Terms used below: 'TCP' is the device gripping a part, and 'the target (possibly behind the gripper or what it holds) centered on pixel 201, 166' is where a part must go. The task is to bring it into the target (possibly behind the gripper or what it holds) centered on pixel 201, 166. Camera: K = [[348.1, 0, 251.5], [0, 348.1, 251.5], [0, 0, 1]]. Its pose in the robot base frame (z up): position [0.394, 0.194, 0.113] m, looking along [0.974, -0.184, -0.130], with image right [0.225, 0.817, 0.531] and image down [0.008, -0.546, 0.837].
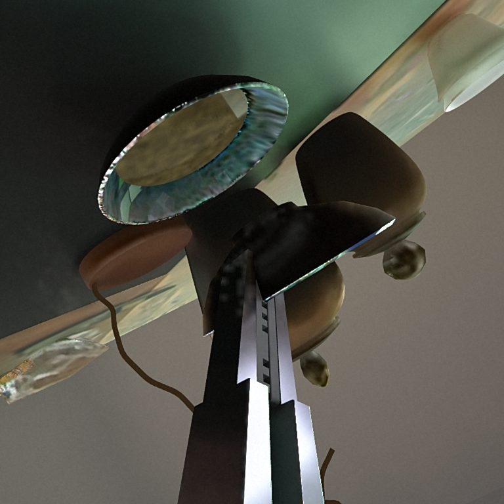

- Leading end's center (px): (262, 222)
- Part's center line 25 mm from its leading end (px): (295, 275)
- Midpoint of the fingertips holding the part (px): (252, 272)
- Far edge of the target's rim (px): (220, 191)
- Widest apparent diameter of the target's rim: 206 px
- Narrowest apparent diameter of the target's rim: 88 px
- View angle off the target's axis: 67°
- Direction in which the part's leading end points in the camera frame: [-0.52, -0.85, 0.12]
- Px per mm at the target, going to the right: 2.4
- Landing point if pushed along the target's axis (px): (220, 157)

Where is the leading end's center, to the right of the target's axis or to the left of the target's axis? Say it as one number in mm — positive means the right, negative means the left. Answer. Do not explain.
8.7

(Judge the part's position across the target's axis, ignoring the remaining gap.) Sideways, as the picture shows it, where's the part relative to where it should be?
Too far right

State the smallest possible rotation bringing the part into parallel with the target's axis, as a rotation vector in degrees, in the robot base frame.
[-1, 0, 0]

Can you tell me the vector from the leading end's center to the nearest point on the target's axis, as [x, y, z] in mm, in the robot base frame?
[-4.3, -8.1, 0.0]

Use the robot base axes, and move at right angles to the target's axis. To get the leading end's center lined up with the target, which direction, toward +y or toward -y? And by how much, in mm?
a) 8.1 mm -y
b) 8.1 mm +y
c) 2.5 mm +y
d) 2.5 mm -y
a

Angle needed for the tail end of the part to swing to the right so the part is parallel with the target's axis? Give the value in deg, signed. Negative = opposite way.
1

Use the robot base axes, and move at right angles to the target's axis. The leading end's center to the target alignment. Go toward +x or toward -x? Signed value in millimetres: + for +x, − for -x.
-4.3

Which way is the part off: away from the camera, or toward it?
away

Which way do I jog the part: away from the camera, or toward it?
toward

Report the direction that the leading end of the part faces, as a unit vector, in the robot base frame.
[-0.01, 0.02, -1.00]
